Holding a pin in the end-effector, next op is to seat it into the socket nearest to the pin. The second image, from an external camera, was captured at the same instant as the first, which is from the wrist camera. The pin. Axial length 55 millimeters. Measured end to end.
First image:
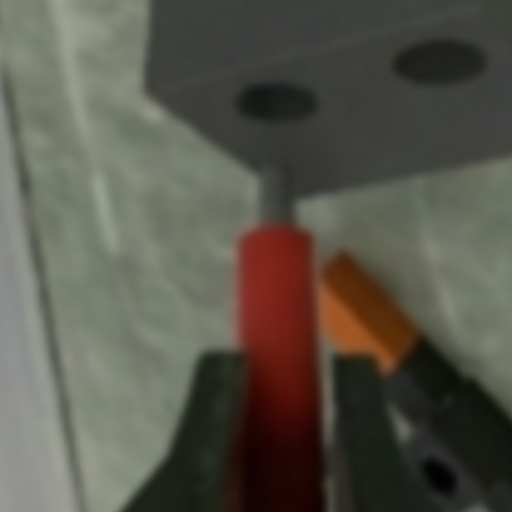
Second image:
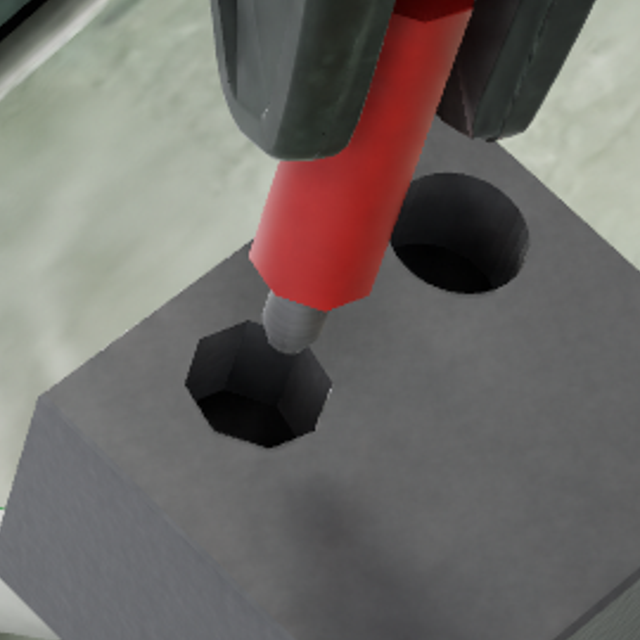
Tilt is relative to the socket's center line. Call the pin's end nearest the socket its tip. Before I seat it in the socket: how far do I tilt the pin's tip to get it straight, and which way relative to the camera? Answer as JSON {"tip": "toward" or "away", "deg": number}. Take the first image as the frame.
{"tip": "toward", "deg": 4}
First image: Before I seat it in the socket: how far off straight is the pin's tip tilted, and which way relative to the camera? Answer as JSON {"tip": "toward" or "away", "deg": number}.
{"tip": "away", "deg": 4}
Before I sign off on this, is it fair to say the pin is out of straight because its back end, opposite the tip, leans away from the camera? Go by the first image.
No
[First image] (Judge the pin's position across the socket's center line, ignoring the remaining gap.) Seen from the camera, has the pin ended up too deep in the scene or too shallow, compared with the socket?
Too deep
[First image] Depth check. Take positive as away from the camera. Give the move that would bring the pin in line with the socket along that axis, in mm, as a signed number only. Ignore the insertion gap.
-1.5
